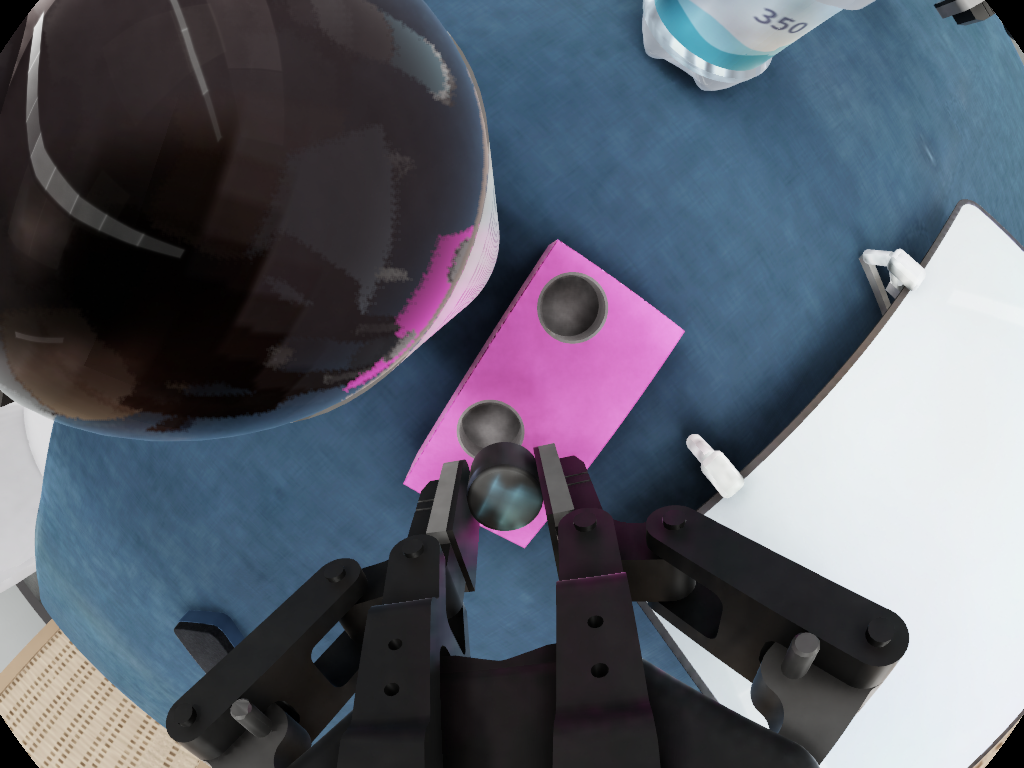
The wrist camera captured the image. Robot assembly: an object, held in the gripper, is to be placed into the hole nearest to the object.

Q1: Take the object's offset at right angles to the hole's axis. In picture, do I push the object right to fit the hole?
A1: No
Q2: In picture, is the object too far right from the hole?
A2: Yes
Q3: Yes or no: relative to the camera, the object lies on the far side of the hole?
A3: Yes
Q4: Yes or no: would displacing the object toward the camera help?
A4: Yes
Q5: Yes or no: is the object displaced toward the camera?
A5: No
